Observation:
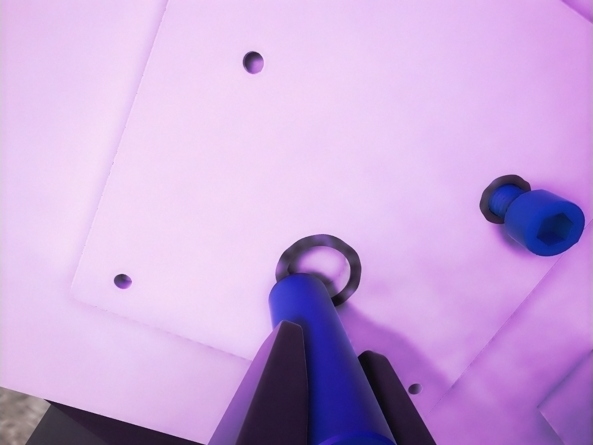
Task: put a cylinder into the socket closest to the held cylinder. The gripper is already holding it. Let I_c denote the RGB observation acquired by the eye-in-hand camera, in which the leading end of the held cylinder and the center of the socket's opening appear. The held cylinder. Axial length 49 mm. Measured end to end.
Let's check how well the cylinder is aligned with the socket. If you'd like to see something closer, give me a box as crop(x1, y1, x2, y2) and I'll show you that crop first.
crop(130, 95, 480, 445)
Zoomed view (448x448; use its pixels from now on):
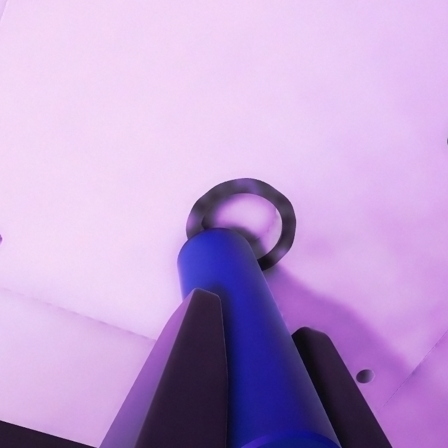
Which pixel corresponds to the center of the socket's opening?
(241, 230)
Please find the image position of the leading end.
(215, 261)
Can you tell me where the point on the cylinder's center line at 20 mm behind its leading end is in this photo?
(233, 323)
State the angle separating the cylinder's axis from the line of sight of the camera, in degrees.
31
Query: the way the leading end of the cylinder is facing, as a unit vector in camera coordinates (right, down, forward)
[-0.15, -0.32, 0.94]
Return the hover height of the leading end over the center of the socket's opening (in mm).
1.6
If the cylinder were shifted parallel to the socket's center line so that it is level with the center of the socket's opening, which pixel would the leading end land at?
(214, 256)
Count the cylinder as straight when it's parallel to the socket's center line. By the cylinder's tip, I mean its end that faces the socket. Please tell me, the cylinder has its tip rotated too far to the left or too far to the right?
Too far to the left.
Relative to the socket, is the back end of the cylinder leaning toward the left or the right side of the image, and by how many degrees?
Toward the right side, 6 degrees
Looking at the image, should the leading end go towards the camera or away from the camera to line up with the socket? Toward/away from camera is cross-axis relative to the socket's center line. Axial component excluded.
Towards
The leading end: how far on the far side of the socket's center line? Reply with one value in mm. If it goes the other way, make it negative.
+5.2
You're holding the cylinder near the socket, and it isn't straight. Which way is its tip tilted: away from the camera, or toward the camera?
away
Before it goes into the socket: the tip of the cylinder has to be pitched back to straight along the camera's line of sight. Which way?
Toward the lens
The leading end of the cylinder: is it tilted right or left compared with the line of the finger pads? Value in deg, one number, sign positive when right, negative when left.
0
